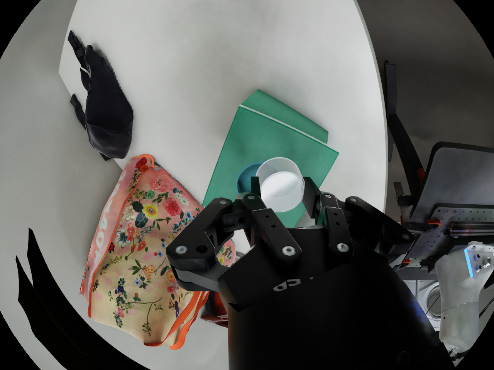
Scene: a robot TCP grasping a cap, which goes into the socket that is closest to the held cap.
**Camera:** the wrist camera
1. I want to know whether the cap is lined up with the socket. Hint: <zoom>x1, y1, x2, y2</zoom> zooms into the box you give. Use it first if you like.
<zoom>210, 120, 360, 270</zoom>
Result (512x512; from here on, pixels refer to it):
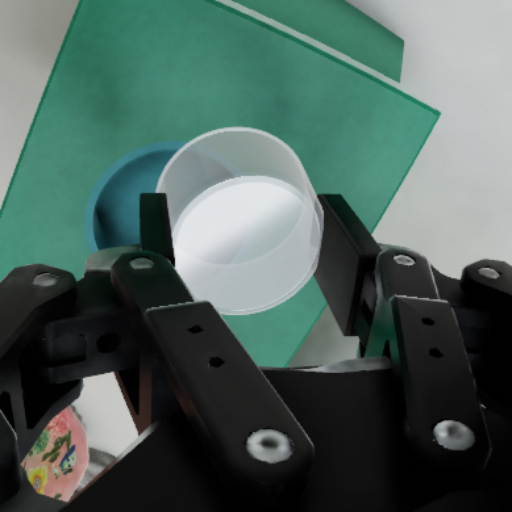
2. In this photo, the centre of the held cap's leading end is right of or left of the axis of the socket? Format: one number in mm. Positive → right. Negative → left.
19
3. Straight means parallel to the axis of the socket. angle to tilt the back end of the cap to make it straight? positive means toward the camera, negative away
+3°
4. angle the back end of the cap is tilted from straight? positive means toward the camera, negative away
-3°
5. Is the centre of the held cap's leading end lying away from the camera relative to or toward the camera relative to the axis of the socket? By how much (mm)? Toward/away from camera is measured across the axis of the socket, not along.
toward, 5 mm
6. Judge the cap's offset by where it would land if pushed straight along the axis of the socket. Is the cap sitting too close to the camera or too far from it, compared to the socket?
Too close
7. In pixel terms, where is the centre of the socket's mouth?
[171, 223]
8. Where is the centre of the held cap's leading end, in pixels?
[232, 200]
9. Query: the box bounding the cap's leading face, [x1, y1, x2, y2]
[155, 127, 307, 266]
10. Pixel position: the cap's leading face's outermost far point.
[244, 264]
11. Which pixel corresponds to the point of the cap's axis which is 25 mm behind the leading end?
[245, 245]
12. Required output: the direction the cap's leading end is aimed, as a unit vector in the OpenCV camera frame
[0.00, -0.49, 0.87]
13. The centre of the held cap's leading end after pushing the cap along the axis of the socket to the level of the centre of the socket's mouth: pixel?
[230, 195]
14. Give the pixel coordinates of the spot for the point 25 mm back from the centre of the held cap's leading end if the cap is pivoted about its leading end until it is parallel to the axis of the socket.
[245, 241]
